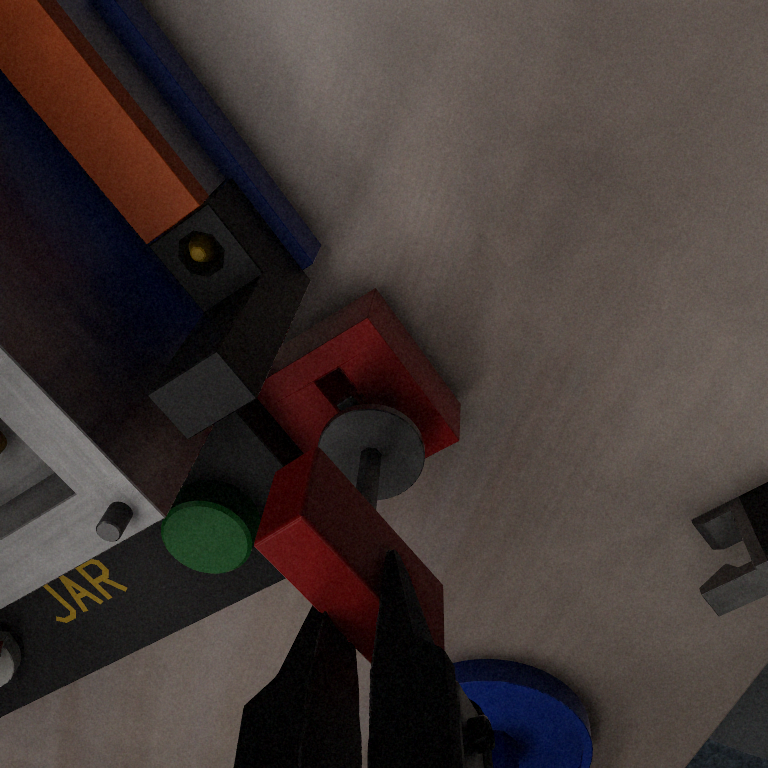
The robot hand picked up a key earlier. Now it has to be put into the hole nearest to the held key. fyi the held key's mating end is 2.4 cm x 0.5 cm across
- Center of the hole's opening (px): (358, 413)
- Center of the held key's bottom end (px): (374, 425)
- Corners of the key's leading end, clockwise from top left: (339, 396), (353, 387), (408, 452), (394, 461)
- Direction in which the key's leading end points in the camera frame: [0.05, -0.46, 0.89]
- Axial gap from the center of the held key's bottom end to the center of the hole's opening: 3.7 mm
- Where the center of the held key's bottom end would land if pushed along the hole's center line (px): (376, 417)
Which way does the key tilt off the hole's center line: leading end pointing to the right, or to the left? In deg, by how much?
2 degrees left
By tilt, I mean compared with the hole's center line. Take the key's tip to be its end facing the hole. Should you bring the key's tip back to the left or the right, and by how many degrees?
The right, 2°
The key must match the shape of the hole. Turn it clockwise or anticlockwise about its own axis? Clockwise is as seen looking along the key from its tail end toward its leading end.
Clockwise
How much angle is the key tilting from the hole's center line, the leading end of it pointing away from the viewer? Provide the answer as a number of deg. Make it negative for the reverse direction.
3
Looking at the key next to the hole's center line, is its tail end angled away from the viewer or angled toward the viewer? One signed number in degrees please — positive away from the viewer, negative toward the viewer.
-3
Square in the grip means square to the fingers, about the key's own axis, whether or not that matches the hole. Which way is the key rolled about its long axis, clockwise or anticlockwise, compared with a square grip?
Anticlockwise
